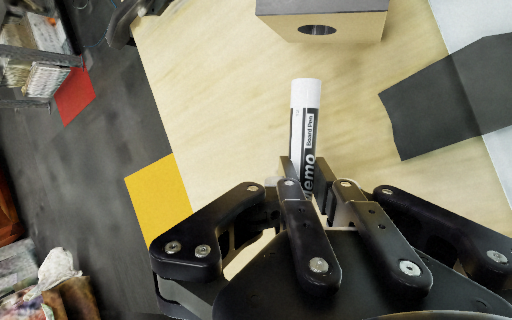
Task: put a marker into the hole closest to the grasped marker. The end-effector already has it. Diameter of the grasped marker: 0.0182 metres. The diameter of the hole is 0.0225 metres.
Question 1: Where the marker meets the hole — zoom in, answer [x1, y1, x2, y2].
[230, 0, 440, 210]
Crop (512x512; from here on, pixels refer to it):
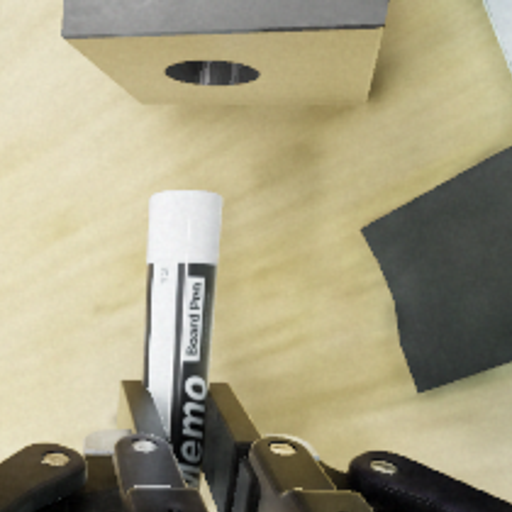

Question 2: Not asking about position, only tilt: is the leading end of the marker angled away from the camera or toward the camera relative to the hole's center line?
away

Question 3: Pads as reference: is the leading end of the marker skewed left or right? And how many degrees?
0°

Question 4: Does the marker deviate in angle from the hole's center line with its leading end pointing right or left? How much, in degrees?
left, 4°

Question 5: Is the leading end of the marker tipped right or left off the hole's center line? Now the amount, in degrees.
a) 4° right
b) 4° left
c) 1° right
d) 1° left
b
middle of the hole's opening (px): (211,73)
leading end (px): (186,196)
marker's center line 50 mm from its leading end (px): (174,391)
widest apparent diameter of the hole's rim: 96 px
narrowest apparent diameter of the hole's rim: 26 px
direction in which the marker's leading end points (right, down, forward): [0.04, -0.99, -0.13]
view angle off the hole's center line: 76°
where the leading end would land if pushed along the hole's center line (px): (201,75)
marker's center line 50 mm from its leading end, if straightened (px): (161,386)
